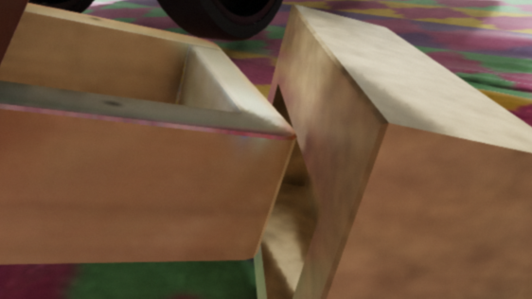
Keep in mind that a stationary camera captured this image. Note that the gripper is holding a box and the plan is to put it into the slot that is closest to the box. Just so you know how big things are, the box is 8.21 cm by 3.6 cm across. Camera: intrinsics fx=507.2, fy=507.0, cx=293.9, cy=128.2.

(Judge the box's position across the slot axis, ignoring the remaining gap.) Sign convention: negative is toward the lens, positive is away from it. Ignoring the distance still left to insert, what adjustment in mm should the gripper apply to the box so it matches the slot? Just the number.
-18.4

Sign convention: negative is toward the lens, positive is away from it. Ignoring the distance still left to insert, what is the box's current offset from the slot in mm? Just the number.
18.4

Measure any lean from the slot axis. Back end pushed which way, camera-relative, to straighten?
Away from the camera.

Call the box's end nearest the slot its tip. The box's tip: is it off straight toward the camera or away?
Away, by 16°.

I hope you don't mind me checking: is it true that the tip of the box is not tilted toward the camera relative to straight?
Yes

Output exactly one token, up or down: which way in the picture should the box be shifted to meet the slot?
down

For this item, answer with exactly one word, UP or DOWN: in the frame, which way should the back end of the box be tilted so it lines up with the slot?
UP

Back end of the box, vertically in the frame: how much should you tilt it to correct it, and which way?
5°, up

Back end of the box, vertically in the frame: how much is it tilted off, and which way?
5°, down
